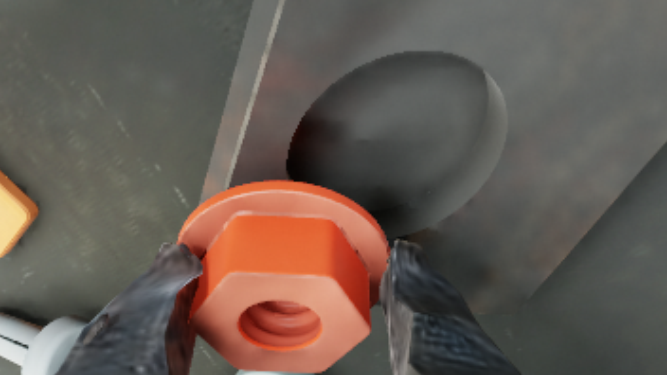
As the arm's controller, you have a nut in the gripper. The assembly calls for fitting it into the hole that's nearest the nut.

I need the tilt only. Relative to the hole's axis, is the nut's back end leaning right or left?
left
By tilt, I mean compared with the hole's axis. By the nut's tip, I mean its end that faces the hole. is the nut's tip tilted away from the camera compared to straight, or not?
yes
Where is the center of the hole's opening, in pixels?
[398, 158]
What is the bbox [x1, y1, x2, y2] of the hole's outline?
[286, 50, 507, 239]
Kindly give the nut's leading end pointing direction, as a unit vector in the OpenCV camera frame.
[0.00, -0.75, 0.66]
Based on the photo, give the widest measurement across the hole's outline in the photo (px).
233 px
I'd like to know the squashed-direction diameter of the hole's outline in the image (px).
174 px
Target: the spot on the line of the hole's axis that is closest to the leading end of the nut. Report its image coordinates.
[416, 196]
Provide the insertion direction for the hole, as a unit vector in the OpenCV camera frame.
[-0.21, -0.73, 0.65]
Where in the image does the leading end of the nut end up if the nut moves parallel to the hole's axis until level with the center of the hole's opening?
[275, 220]
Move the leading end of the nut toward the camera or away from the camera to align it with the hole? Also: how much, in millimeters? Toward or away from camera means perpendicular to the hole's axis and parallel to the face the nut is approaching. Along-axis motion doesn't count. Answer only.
toward, 4.1 mm
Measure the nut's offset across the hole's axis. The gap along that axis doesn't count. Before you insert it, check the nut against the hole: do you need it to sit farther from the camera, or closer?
Closer
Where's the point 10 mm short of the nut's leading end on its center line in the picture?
[281, 309]
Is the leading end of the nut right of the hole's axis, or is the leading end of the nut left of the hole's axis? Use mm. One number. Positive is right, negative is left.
-23.2
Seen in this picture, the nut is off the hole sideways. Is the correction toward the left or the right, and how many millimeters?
Toward the right, 23.2 mm
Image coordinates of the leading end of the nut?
[284, 261]
